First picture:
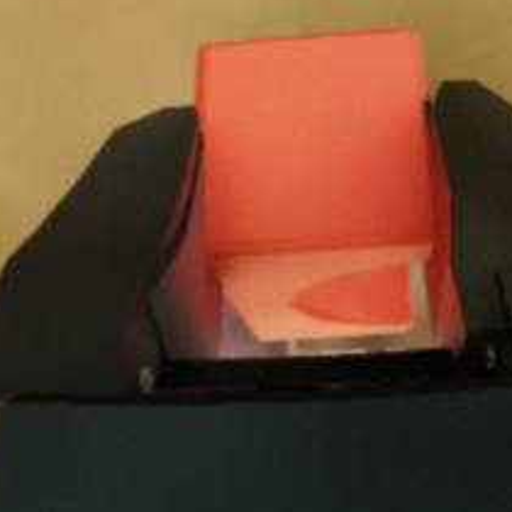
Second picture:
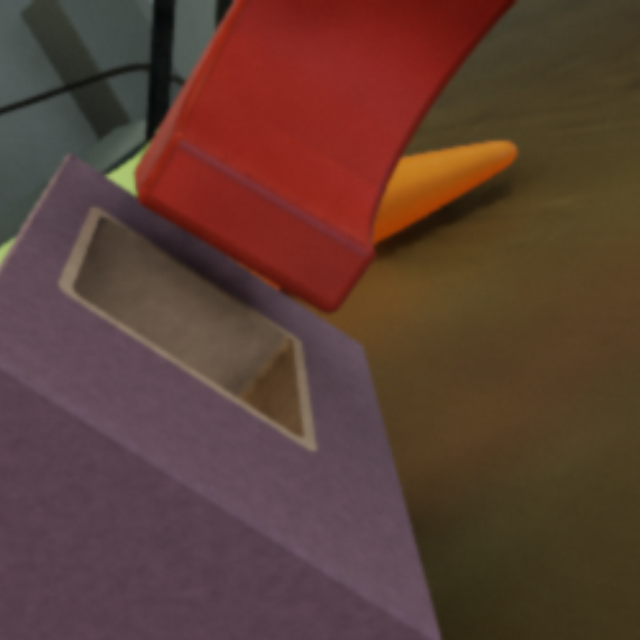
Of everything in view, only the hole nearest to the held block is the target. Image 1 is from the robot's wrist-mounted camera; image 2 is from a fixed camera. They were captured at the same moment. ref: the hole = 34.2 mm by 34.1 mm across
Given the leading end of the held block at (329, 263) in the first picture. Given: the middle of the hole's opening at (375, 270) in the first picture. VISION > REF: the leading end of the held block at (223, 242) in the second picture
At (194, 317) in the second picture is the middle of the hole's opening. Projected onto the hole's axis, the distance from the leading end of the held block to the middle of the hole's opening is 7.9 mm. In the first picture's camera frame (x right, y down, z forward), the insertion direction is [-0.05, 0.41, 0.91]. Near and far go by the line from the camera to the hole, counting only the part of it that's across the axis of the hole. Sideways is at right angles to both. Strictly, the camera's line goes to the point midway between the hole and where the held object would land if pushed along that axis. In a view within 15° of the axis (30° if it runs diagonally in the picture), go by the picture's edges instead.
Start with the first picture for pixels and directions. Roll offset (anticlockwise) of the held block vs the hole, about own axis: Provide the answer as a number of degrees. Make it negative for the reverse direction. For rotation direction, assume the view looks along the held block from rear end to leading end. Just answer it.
1
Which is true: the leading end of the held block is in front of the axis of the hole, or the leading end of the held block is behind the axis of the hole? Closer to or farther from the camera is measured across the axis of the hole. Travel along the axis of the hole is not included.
In front
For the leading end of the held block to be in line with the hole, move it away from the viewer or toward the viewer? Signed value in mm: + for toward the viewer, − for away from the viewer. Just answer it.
-5.3
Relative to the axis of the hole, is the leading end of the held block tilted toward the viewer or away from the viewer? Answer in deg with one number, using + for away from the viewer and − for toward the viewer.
6
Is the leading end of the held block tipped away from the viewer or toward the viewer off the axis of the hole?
Away
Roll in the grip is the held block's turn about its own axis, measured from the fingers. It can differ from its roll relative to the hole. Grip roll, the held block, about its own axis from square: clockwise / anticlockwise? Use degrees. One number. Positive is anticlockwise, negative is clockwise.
0
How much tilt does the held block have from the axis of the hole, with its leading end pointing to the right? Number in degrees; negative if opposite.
7
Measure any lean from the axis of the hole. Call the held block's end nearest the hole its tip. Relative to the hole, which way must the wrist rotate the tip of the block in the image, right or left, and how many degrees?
Left, 7 degrees
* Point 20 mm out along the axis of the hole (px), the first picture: (392, 236)
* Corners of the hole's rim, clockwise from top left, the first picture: (292, 196), (445, 196), (461, 347), (296, 351)
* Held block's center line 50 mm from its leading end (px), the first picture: (310, 160)
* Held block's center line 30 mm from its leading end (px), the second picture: (355, 36)
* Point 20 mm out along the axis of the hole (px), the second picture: (288, 191)
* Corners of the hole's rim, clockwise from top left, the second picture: (101, 213), (292, 338), (304, 441), (70, 290)
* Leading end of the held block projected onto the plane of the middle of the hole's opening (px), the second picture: (190, 287)
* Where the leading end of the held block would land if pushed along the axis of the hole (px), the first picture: (325, 276)
